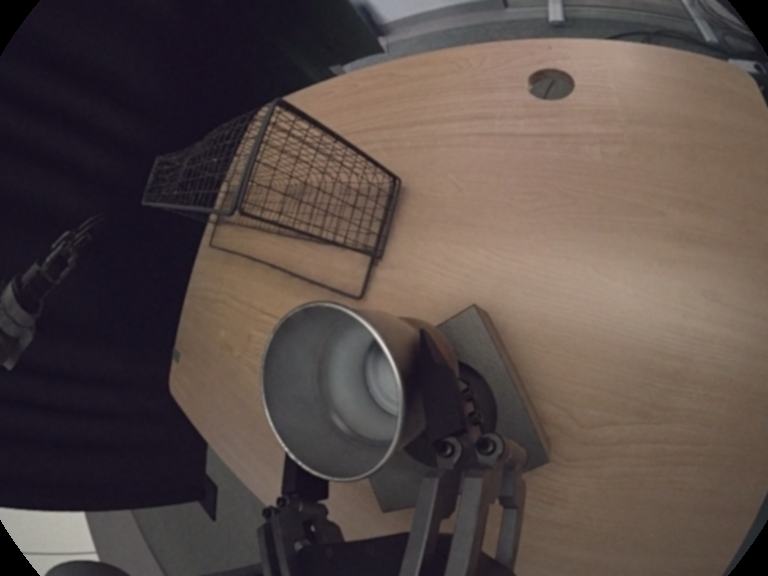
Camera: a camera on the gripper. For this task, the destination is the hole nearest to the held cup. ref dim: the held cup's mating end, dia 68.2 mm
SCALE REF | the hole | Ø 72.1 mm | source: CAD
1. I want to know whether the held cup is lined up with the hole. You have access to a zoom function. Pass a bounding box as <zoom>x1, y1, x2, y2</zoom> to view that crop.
<zoom>240, 230, 580, 570</zoom>
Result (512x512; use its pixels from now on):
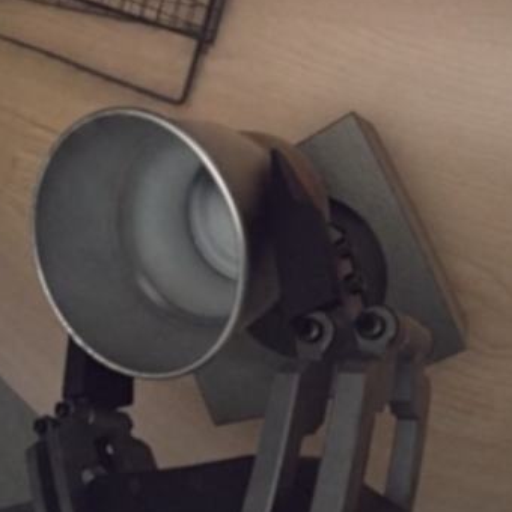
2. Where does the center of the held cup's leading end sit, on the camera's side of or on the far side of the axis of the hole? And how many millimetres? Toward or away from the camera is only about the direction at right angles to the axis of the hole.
far side, 14 mm
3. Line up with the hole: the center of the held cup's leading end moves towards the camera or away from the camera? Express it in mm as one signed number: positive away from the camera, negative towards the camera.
-14
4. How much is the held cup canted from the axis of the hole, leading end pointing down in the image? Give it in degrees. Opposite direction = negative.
-7
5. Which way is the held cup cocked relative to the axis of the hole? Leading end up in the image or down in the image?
up
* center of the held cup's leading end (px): (251, 211)
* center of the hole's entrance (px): (301, 278)
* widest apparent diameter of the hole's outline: 168 px
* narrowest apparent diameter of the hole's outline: 160 px
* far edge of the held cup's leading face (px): (186, 225)
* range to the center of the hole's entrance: 19.8 cm
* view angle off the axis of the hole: 23°
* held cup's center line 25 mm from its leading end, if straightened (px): (221, 212)
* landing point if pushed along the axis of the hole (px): (258, 211)
